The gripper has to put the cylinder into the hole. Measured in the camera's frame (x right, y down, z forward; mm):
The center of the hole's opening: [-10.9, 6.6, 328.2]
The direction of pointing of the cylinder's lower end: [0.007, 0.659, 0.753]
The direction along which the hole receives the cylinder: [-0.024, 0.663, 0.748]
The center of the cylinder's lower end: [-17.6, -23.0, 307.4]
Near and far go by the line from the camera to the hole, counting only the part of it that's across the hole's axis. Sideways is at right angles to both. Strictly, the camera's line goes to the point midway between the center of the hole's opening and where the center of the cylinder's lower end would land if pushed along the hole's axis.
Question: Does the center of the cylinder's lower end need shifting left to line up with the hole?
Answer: no
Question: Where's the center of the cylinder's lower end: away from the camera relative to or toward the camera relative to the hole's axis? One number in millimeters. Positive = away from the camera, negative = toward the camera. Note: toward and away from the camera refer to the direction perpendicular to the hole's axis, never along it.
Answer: 8.7
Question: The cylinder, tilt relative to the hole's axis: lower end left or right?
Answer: right
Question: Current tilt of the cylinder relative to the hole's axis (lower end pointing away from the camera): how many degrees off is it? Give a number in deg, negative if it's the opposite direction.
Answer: 0
